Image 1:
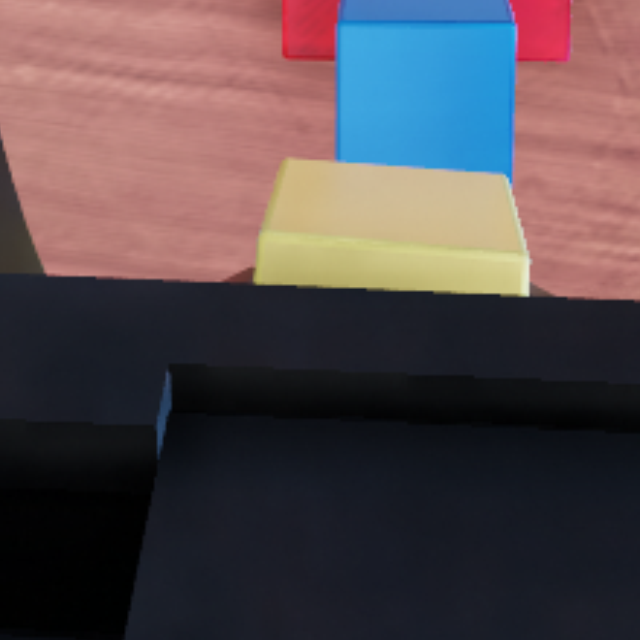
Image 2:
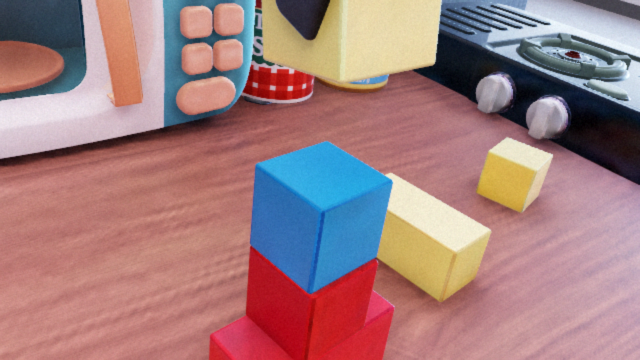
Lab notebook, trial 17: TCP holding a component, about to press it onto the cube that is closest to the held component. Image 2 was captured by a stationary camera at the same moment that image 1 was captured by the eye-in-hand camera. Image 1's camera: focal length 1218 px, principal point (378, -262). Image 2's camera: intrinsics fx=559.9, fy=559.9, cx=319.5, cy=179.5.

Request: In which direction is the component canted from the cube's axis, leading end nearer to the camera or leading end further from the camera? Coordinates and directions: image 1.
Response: further

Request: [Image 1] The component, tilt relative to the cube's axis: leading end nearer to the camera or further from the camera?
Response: further

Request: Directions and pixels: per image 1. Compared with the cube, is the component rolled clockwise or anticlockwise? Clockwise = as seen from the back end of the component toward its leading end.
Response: clockwise

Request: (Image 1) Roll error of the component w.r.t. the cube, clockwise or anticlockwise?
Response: clockwise

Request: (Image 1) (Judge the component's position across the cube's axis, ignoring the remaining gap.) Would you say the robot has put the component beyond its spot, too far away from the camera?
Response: Yes

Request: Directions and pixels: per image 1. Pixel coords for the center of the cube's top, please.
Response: (425, 108)

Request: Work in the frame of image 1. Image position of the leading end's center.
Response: (385, 274)

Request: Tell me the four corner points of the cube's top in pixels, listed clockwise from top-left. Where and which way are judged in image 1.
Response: (335, 19), (518, 22), (514, 196), (333, 193)

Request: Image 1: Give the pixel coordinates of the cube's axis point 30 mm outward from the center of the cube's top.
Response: (431, 196)

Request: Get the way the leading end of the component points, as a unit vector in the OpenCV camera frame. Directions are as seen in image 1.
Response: [0.01, 0.06, 1.00]

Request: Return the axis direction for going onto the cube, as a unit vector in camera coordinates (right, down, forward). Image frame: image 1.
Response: [0.01, -0.10, 1.00]

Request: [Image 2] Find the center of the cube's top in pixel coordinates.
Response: (324, 171)

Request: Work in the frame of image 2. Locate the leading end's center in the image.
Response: (348, 63)

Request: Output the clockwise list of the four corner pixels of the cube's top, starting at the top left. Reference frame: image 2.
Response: (253, 162), (327, 139), (396, 180), (321, 211)

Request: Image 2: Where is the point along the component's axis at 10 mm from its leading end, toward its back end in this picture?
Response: (349, 19)

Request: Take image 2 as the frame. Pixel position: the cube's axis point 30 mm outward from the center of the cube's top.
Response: (339, 71)

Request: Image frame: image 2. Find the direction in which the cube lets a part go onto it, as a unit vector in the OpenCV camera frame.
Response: [-0.12, 0.85, 0.51]

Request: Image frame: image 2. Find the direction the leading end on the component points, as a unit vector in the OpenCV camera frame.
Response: [-0.02, 0.91, 0.41]

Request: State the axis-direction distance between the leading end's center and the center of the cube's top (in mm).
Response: 36

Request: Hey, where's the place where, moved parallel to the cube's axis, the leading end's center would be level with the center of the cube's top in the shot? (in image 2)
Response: (328, 190)

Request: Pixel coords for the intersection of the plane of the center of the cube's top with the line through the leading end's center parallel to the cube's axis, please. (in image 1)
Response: (386, 155)

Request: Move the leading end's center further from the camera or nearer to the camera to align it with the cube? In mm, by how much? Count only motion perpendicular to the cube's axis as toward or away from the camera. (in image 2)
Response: 10 mm further

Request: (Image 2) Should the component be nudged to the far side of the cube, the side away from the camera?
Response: Yes
